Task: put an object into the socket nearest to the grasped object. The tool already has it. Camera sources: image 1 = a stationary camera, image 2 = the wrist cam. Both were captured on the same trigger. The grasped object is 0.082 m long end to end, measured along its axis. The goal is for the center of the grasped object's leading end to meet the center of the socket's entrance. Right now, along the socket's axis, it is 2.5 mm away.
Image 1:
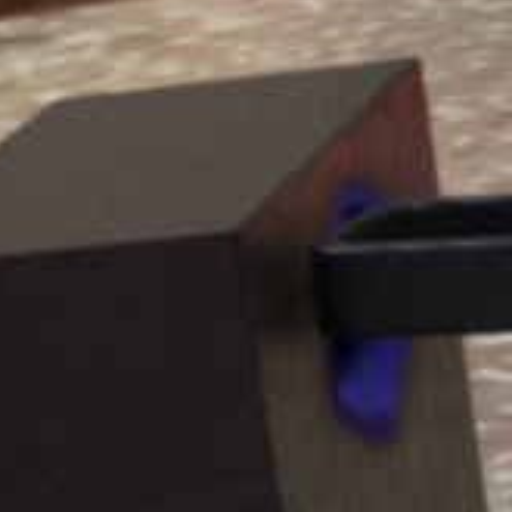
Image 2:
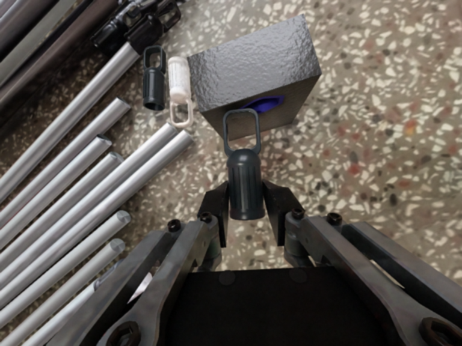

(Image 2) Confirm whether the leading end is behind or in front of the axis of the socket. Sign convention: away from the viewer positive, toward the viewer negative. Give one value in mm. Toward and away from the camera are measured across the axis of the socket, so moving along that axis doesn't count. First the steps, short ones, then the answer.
Image 2: leading end at (240, 111), socket at (259, 106)
Image 1: leading end at (341, 269), socket at (365, 311)
Let g be the gap along the axis, d the offset away from image 2's camera, and s the offset to the right in image 2
s ≈ -15.8 mm
In image 2 it looks -1.8 mm out along the axis: 0.92 g + 0.39 d + 0.02 s = -1.8
In image 1 it looks -4.8 mm across the axis (down is positive): 0.96 d - 0.29 s = -4.8
Solving: g = 2.5 mm, d = -9.8 mm
Answer: -9.8
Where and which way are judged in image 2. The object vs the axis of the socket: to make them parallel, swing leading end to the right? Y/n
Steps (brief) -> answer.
Leading end at (240, 111)
50 mm back along its center line: (244, 174)
If it were straight, that would be at (255, 172)
The difference has a component of 11.4 px to the left
At about 1.3 px/mm, that's 11.4 / 1.3 = 8.8 mm
Its rear end leans asin(8.8 / 50) = 10° that way, so its leading end points to the right
Answer: No
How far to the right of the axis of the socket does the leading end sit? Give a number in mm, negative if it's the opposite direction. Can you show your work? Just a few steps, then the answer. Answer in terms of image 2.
Leading end at (240, 111), socket at (259, 106)
Gap along the axis ≈ 2.5 mm
Pushed straight in, it lands at (239, 108)
Its miss has a component of 20.0 px to the left
Scale that way ≈ 1.27 px/mm
Offset = 20.0 / 1.27 = 15.7 mm
Answer: -15.7
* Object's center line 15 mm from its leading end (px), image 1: (469, 263)
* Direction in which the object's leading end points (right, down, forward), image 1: [-0.85, 0.01, 0.53]
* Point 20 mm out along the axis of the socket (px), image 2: (265, 129)
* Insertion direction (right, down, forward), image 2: [-0.24, -0.97, 0.08]
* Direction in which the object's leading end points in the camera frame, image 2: [-0.07, -1.00, 0.04]
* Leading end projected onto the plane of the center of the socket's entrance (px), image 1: (319, 271)
